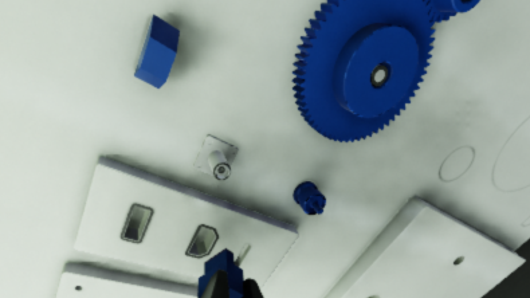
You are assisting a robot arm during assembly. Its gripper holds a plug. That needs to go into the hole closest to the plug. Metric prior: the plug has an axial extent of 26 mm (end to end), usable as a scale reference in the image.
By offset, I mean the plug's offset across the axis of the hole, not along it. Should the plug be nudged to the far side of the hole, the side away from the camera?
No
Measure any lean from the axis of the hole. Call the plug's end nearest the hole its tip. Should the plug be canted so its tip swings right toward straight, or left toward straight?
Left
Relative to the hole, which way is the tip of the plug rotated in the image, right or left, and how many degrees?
Right, 12 degrees
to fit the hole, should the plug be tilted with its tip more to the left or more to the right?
left
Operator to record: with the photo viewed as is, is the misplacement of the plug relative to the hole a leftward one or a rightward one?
Rightward
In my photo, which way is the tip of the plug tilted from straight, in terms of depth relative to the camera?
Toward the camera
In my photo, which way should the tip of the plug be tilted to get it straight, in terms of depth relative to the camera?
Away from the camera
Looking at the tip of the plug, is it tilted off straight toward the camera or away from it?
Toward
